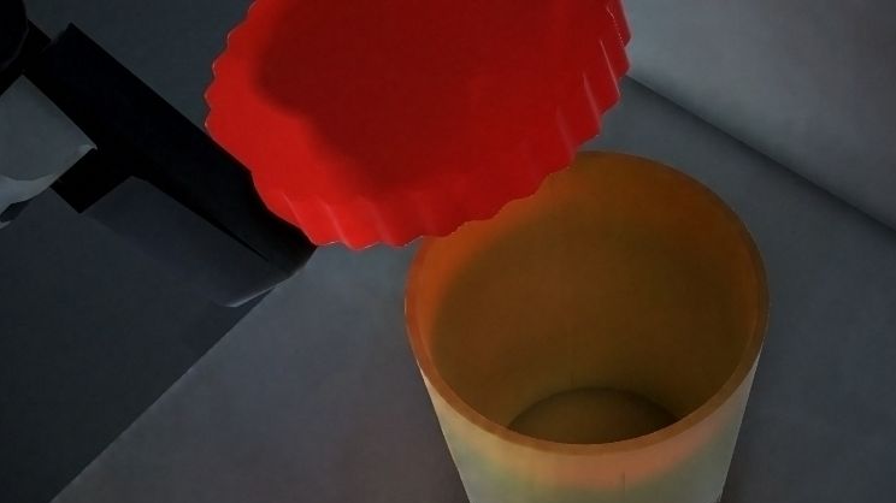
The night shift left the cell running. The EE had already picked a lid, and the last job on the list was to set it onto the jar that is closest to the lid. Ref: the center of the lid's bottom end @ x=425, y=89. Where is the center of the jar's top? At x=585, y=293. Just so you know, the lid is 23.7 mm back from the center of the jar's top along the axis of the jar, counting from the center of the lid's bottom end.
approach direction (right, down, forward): [0.09, 0.56, 0.82]
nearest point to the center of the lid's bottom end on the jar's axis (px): x=579, y=178
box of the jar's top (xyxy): [405, 149, 769, 454]
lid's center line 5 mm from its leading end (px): x=411, y=58
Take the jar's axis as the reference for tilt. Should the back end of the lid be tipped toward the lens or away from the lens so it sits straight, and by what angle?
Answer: Toward the lens, 9°
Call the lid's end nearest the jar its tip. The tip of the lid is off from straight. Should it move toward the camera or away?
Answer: away
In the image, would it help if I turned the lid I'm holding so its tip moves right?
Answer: No
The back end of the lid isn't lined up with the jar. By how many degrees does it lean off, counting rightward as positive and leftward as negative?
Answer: -13°
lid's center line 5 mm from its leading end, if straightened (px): x=420, y=61
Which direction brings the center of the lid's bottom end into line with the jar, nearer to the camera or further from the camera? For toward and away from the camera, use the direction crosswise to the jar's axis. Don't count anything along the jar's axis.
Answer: nearer
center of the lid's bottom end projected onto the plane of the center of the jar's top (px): x=444, y=206
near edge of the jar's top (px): x=607, y=454
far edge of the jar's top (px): x=566, y=149
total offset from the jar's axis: 22.7 mm
